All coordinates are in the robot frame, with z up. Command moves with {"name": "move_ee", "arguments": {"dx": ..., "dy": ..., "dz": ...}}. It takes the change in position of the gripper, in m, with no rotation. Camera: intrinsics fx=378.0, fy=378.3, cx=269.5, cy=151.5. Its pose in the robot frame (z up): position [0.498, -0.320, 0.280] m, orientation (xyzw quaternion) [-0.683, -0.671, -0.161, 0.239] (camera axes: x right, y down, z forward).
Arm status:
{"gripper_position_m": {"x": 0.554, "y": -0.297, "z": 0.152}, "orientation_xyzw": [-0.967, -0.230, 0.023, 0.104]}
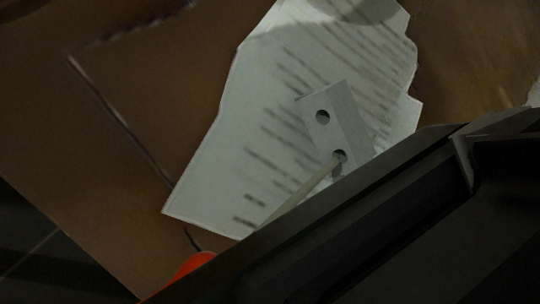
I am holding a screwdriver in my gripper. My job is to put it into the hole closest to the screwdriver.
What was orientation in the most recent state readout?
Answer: [-0.967, -0.230, 0.023, 0.104]
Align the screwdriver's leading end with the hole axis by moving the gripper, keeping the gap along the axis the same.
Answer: {"name": "move_ee", "arguments": {"dx": 0.002, "dy": 0.000, "dz": -0.004}}
